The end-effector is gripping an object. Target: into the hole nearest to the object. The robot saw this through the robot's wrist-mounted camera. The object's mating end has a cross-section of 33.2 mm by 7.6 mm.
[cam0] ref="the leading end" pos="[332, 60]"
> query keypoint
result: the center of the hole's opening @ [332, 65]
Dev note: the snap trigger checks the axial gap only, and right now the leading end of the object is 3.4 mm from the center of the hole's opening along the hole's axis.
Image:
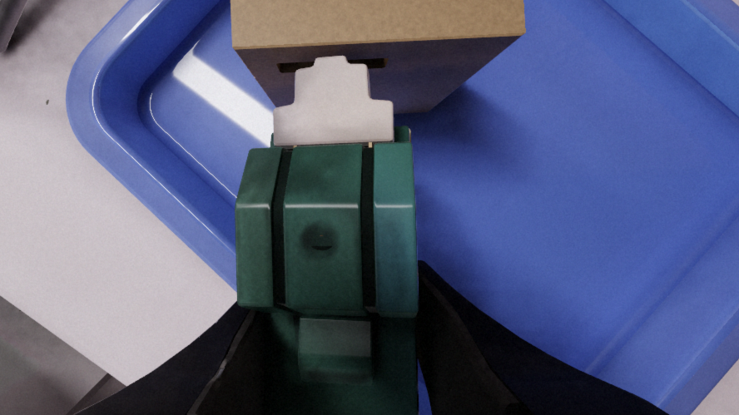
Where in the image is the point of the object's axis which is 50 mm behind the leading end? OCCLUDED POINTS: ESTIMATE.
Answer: [335, 239]

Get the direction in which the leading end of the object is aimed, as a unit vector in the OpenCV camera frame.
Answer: [-0.02, -1.00, 0.04]

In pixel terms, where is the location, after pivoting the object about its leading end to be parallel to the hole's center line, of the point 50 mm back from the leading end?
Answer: [341, 238]

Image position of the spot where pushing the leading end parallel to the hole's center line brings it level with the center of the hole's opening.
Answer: [331, 48]

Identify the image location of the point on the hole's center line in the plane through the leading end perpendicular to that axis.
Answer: [333, 76]

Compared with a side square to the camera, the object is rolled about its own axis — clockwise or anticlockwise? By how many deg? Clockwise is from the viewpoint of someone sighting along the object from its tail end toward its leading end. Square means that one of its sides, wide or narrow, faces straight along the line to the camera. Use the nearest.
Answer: anticlockwise, 10°

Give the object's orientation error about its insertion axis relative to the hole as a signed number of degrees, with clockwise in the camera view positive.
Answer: -10°

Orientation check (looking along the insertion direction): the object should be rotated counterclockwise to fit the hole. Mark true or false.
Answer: False

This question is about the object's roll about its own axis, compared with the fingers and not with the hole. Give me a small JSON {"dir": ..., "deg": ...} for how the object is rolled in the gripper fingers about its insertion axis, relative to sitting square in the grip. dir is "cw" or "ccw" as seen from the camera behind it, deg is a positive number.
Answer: {"dir": "ccw", "deg": 10}

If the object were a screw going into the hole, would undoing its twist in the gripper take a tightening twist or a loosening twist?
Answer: It would take a tightening twist of 10 degrees.

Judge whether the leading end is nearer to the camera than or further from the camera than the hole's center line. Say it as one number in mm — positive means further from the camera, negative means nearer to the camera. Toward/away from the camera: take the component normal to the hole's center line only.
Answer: -14

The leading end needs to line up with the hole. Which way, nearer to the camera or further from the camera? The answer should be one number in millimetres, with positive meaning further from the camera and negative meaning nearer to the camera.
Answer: 14

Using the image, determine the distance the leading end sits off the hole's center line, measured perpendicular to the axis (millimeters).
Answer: 14 mm

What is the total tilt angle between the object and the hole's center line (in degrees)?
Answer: 2°
